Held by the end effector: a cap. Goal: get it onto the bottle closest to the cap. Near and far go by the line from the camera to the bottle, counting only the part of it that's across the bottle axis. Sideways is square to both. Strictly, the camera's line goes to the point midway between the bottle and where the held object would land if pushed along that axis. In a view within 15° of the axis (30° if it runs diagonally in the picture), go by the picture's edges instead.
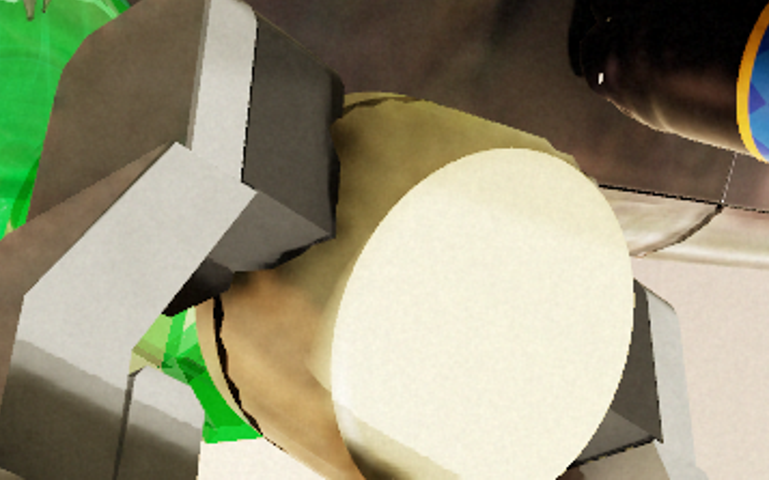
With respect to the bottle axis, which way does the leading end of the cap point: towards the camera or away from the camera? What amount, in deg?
away, 13°

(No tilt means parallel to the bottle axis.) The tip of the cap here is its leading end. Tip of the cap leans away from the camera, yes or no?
Yes
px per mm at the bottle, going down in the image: 11.9
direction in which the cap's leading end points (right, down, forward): [-0.53, -0.08, 0.85]
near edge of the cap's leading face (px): (216, 200)
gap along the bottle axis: 6.1 mm
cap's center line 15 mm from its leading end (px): (463, 321)
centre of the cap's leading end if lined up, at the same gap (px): (328, 331)
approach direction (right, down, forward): [-0.68, -0.18, 0.71]
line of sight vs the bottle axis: 48°
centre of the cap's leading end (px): (356, 271)
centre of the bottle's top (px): (280, 307)
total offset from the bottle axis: 5.5 mm
